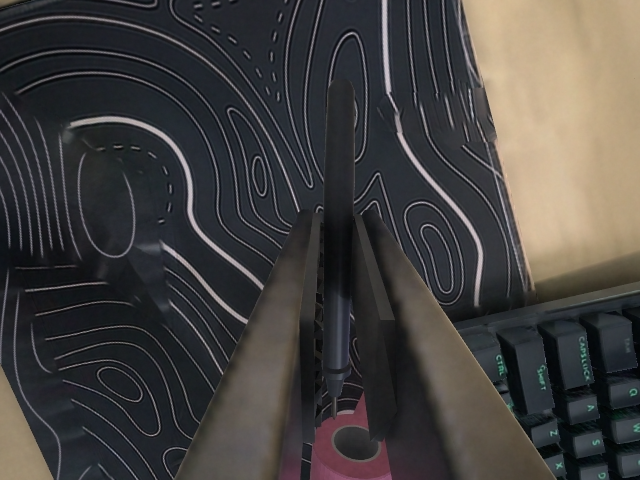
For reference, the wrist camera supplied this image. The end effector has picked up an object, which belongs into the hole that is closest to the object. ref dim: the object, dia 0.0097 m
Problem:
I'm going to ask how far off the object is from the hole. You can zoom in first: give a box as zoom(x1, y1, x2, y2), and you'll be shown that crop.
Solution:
zoom(230, 230, 480, 480)
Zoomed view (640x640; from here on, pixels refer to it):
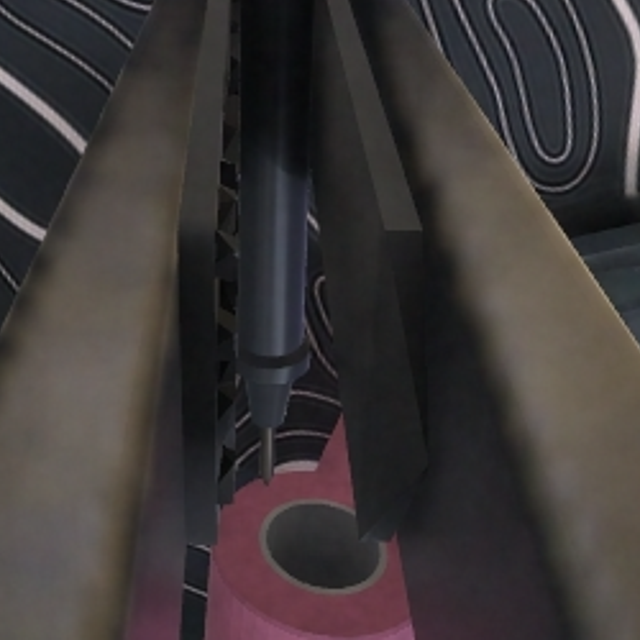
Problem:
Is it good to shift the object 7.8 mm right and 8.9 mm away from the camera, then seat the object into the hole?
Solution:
Not yet. Swing the object's tail end 3° right and 6° away from the camera, pivoting on its leading end. Then make that move, and slide it straight in.
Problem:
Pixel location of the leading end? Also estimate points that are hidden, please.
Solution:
(266, 487)
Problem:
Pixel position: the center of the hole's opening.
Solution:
(322, 543)
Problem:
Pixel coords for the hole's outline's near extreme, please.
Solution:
(321, 587)
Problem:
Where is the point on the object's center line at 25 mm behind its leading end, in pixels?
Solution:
(270, 305)
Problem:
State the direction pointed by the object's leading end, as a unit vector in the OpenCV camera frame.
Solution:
[-0.01, 0.98, 0.21]
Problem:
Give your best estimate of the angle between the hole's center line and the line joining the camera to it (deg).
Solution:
52°
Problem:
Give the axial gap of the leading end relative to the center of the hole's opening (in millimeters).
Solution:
13.3 mm
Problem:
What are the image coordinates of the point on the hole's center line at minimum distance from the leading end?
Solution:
(330, 452)
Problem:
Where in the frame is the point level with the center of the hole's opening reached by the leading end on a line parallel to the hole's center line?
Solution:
(258, 584)
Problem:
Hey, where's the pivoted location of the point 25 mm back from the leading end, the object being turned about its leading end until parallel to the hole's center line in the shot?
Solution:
(281, 297)
